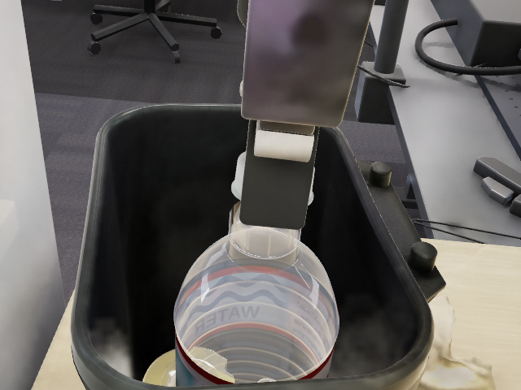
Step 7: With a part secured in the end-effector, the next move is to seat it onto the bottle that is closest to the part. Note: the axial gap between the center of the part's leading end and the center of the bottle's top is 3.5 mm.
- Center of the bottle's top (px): (266, 216)
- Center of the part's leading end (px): (272, 193)
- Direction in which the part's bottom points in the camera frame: [-0.12, 0.91, 0.40]
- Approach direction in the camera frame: [-0.07, 0.81, 0.58]
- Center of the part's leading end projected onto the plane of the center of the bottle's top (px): (271, 201)
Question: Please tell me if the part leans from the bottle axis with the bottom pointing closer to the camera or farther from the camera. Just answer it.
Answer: Closer
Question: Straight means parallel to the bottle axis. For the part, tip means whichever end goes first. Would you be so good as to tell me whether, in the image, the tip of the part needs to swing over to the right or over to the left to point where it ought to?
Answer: It needs to swing 2.1° over to the right.
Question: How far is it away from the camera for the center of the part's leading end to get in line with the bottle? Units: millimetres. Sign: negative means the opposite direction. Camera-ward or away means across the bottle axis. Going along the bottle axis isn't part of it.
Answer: -9.2
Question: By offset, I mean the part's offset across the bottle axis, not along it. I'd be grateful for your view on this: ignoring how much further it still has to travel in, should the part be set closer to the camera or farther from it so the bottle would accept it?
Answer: closer
